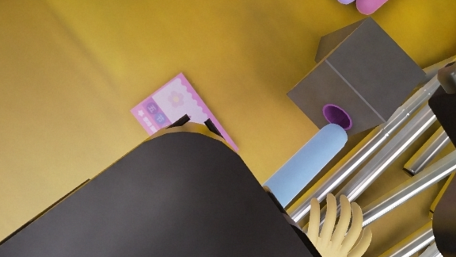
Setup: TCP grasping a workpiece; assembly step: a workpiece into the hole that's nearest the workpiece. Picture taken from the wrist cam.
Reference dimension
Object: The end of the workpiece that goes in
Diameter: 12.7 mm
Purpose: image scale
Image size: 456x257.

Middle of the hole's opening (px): (336, 117)
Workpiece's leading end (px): (337, 132)
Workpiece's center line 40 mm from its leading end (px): (282, 187)
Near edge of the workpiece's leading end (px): (343, 126)
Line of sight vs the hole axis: 57°
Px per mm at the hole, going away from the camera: 1.2
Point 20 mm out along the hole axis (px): (311, 145)
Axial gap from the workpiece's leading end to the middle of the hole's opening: 0.005 m
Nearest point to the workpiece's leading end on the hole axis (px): (330, 124)
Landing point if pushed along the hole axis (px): (343, 125)
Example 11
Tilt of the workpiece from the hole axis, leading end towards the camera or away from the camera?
Away
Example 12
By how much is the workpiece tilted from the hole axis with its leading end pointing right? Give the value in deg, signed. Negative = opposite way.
3
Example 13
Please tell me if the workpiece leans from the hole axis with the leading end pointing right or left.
Right
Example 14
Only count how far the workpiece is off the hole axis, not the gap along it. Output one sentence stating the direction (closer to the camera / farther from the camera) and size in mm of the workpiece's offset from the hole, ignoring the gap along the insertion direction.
The workpiece is 2 mm farther from the camera.
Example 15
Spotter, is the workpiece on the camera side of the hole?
No
